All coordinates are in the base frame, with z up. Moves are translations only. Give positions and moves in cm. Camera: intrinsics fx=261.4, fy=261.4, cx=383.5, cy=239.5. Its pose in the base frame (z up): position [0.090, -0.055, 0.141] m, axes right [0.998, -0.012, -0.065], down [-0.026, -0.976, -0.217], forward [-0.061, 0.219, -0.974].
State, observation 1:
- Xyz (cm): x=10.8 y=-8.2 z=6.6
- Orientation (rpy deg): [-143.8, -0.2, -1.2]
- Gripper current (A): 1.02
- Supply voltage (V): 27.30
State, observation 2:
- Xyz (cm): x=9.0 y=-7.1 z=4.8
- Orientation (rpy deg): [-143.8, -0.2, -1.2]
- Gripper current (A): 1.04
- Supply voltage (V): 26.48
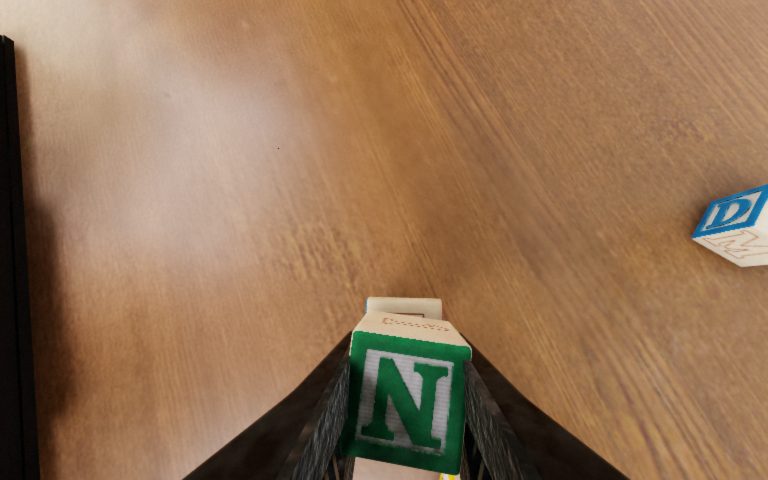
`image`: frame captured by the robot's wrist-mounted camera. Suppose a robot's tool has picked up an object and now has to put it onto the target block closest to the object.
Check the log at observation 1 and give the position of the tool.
x=10.8 y=-8.2 z=6.6
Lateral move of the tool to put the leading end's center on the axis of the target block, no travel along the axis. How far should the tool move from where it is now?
x=0.0 y=0.6 z=0.0
